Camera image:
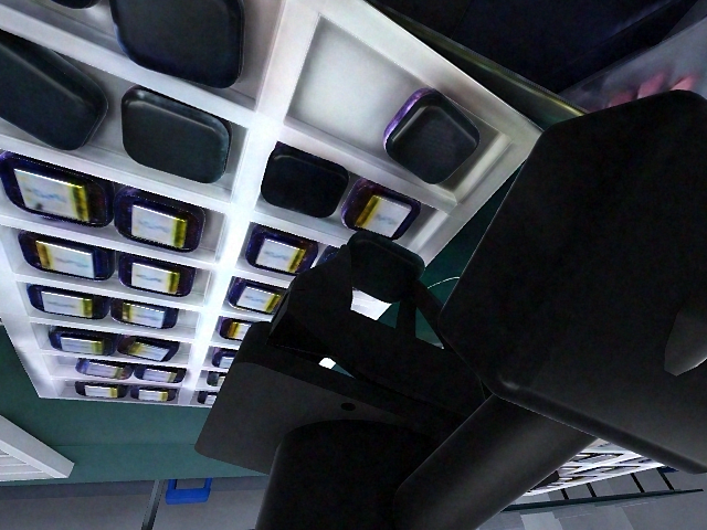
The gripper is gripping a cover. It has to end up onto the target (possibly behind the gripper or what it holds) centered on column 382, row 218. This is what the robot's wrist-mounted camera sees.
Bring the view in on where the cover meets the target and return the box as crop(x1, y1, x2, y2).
crop(290, 160, 450, 320)
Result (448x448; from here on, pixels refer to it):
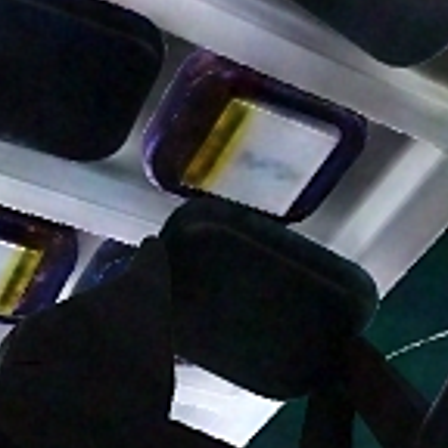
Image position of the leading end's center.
(248,303)
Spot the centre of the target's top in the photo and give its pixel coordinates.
(259,162)
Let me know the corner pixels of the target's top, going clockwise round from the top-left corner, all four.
(233,95), (344,137), (283,219), (177,185)
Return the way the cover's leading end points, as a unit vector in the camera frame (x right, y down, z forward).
[0.13, -0.54, 0.83]
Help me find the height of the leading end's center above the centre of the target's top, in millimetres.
38.3 mm
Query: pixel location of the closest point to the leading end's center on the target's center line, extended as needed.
(291,281)
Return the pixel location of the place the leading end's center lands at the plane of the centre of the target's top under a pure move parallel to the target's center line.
(223,183)
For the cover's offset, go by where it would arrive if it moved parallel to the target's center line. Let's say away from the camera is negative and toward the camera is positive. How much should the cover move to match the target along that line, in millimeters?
+3.8 mm
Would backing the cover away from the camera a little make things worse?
Yes
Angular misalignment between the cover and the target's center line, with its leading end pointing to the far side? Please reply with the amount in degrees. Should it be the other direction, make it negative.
16.8
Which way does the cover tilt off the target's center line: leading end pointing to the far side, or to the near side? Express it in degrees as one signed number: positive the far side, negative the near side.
16.8
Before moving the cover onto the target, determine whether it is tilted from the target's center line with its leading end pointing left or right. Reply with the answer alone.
right
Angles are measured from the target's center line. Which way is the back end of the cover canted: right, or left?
It's canted left.
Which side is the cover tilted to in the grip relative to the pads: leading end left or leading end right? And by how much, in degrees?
Hard to tell from this view: somewhere between 23.0° left and 14.0° right. A closer look or another angle would help.
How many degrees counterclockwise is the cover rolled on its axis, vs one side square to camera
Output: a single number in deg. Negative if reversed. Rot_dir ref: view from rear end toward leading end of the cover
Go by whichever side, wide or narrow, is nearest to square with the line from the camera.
-23.7
